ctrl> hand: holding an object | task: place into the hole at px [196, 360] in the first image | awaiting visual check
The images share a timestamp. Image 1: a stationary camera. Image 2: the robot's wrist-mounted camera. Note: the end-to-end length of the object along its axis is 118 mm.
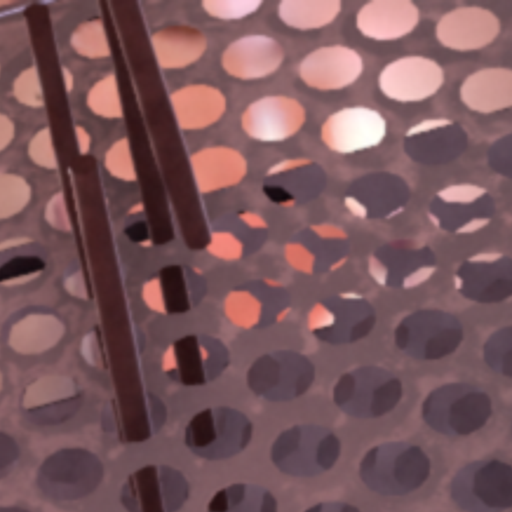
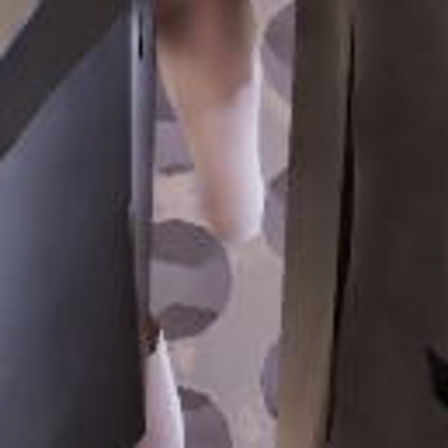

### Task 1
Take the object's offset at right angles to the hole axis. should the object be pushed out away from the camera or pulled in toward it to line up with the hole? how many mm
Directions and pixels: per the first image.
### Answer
pushed out away from the camera, 3.2 mm

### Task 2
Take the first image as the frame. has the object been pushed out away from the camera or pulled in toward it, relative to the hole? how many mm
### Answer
pulled in toward the camera, 3.2 mm

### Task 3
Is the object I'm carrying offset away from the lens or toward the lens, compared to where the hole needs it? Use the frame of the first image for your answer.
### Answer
It's offset toward the lens.

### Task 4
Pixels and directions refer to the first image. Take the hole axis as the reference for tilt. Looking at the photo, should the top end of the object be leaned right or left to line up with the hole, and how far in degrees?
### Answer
Right, 4°

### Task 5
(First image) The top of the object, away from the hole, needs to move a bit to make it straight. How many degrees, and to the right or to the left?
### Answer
4° to the right

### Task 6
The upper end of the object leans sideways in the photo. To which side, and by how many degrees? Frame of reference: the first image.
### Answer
Left, 4°

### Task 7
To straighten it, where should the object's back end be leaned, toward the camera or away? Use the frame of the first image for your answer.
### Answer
It should be leaned away from the camera.

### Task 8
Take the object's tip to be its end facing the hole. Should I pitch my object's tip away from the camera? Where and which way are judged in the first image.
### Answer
No.

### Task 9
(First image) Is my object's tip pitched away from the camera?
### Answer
Yes.

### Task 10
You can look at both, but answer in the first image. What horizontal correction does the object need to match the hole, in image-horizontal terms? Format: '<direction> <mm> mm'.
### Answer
left 2.9 mm
